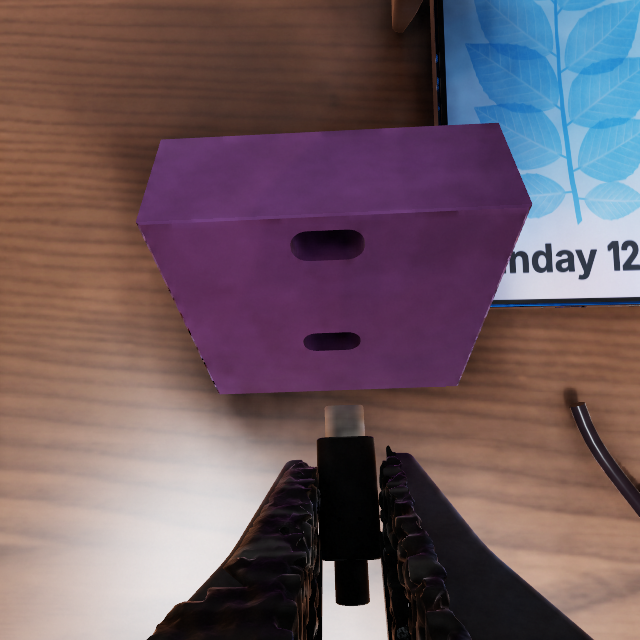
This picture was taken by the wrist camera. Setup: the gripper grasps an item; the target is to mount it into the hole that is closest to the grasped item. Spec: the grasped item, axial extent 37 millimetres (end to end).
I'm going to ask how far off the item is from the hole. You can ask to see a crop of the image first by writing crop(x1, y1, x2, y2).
crop(200, 250, 590, 640)
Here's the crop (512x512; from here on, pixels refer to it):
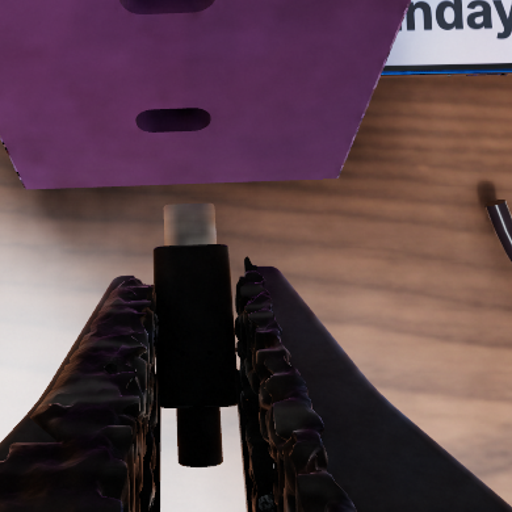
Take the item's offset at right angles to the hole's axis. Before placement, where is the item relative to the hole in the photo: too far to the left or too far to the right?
It's too far to the right.
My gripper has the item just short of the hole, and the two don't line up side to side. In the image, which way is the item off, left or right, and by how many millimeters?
Right, 2 mm
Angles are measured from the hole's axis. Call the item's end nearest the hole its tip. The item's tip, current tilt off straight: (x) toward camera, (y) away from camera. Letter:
x
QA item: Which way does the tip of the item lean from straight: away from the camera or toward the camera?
The tip leans 15° toward the camera.
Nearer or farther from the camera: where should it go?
nearer
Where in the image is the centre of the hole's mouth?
(173, 120)
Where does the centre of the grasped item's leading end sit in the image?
(188, 204)
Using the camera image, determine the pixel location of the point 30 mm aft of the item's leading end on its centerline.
(198, 411)
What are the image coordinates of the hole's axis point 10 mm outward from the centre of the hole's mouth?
(175, 171)
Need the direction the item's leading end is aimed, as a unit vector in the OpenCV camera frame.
[-0.03, -0.93, 0.36]
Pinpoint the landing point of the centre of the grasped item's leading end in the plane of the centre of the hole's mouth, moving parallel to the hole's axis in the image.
(184, 125)
